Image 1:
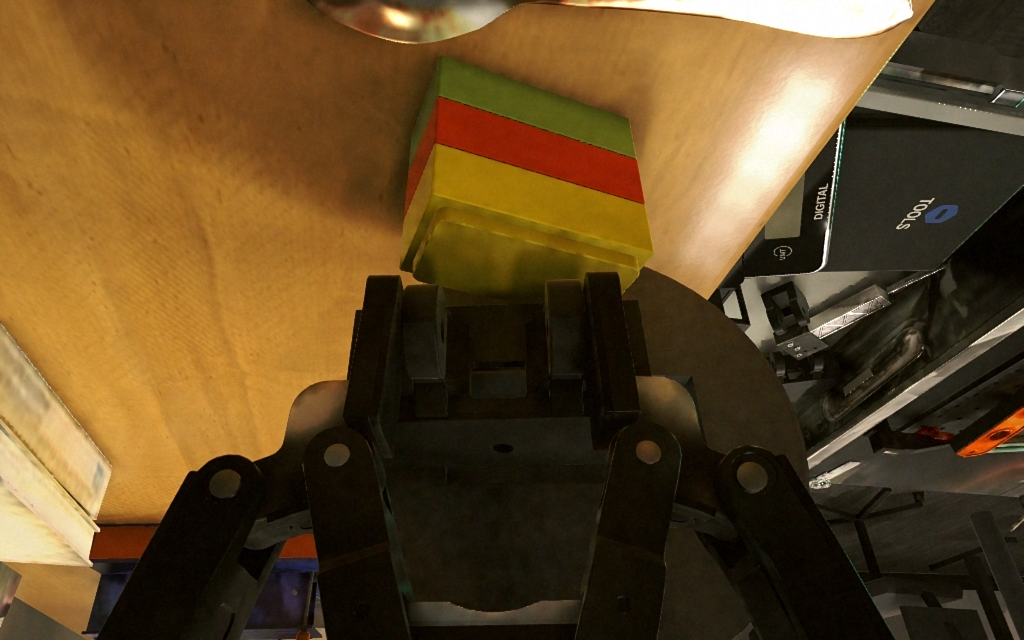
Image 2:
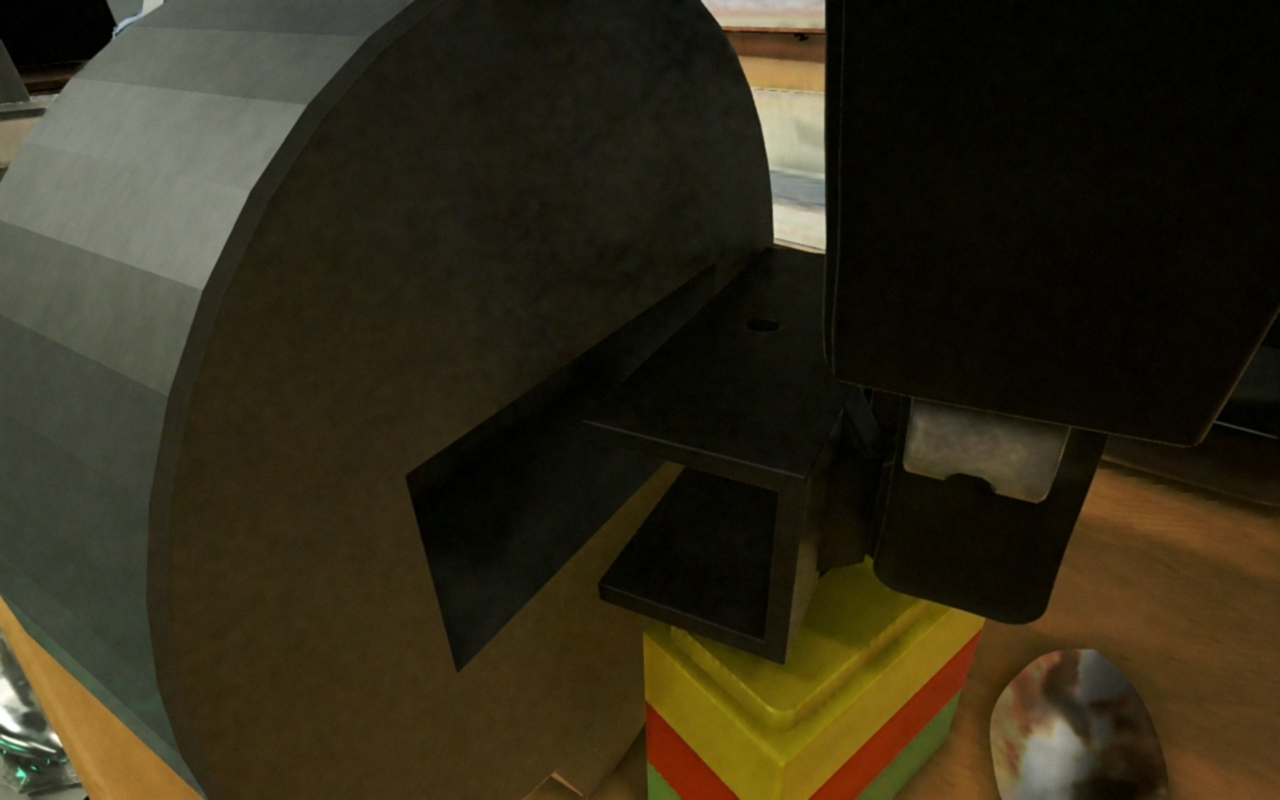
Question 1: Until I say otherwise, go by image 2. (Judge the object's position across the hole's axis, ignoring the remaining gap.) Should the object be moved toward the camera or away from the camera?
toward the camera

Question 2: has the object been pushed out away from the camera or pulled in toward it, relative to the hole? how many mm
pushed out away from the camera, 19 mm

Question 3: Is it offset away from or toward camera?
Away

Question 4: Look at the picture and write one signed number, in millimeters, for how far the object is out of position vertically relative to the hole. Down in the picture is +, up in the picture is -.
-12 mm

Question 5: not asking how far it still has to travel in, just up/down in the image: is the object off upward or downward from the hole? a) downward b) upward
b

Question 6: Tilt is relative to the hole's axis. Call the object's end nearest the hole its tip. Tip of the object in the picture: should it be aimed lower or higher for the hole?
higher

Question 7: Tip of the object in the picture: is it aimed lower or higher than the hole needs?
lower

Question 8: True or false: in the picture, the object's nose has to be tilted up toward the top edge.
True

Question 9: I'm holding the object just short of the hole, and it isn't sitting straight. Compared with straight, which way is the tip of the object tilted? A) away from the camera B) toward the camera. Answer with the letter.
B
